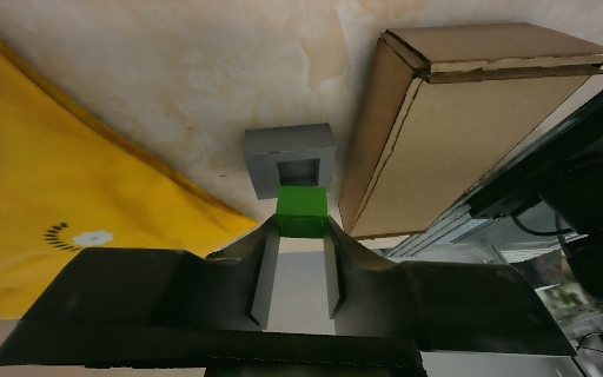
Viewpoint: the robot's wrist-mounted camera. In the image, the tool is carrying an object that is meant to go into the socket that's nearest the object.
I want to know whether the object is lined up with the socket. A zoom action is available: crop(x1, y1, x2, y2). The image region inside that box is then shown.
crop(230, 130, 370, 270)
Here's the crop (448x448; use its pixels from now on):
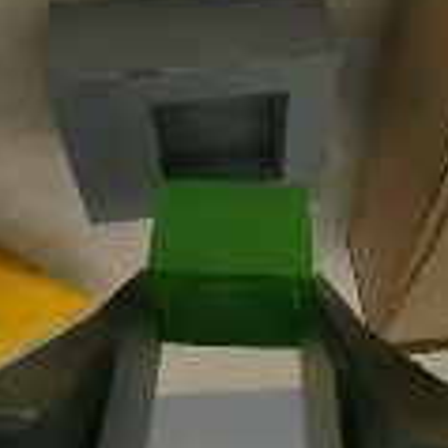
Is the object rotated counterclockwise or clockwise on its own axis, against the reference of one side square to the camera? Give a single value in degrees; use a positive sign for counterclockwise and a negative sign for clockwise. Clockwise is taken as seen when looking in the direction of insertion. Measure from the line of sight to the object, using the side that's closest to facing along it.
0
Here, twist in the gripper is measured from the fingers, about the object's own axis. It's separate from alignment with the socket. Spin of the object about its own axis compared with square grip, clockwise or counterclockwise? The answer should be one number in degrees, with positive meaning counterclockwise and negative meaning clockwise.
-2
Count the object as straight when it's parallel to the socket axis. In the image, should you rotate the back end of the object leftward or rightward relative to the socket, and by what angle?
Rightward, 8°
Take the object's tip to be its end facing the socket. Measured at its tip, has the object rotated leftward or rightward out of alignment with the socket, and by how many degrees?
Rightward, 8°
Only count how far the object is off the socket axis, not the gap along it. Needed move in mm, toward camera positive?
-2.6 mm
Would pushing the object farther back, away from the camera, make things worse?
No
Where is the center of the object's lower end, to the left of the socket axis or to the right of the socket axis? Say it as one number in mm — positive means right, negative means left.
+0.3
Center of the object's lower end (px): (232, 225)
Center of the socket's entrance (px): (220, 146)
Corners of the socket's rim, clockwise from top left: (145, 105), (289, 91), (282, 180), (160, 193)
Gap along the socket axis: 26.6 mm
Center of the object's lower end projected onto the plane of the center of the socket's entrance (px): (220, 139)
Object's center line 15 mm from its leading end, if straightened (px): (240, 282)
